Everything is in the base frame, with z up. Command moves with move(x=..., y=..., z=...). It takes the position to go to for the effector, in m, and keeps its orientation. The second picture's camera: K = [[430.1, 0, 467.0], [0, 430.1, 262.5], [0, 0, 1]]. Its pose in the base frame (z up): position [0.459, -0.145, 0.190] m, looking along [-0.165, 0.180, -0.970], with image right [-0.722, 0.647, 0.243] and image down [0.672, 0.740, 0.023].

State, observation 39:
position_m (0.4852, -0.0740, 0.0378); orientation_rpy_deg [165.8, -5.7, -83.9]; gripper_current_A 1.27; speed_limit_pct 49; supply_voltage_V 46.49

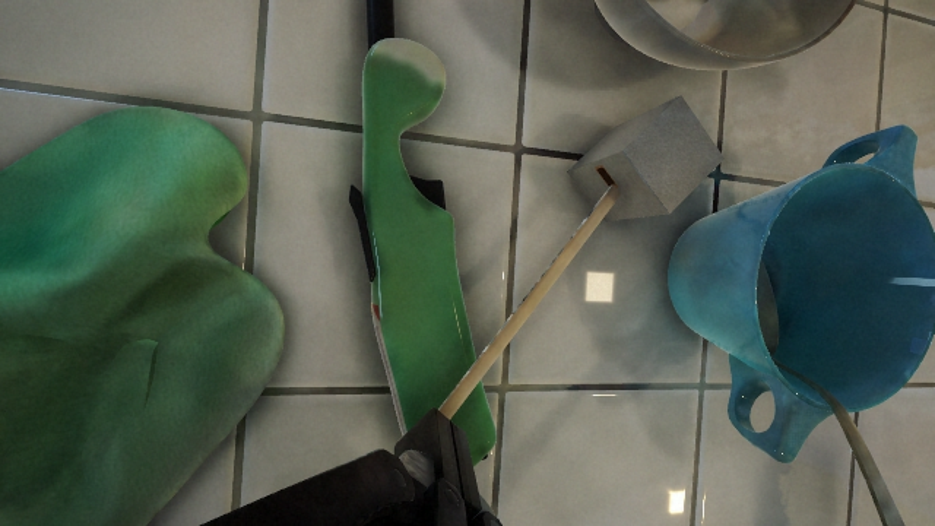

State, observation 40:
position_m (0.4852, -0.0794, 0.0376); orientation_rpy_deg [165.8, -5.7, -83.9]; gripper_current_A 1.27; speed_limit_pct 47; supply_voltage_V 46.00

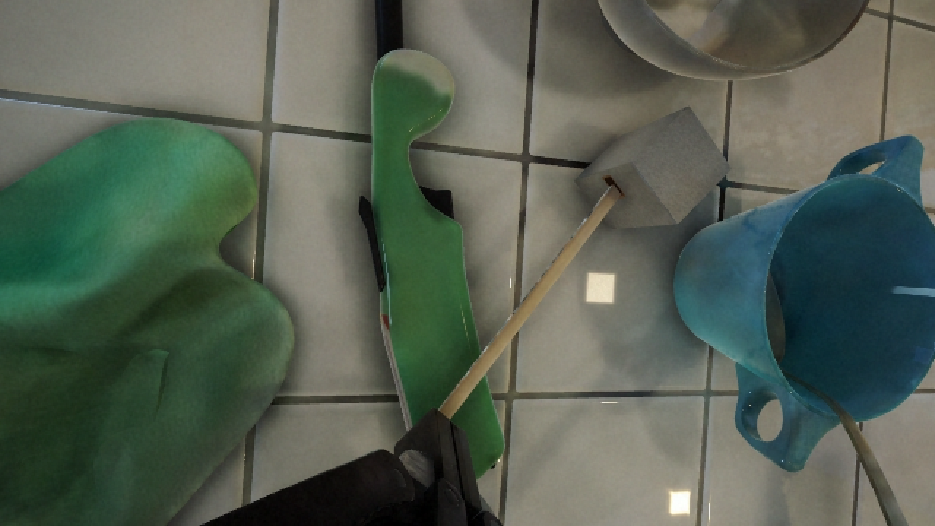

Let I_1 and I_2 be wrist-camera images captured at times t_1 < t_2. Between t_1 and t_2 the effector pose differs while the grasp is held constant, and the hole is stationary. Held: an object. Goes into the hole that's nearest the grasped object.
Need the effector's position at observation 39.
(0.4852, -0.0740, 0.0378)
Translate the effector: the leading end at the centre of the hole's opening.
move(x=0.4841, y=-0.0803, z=0.0354)
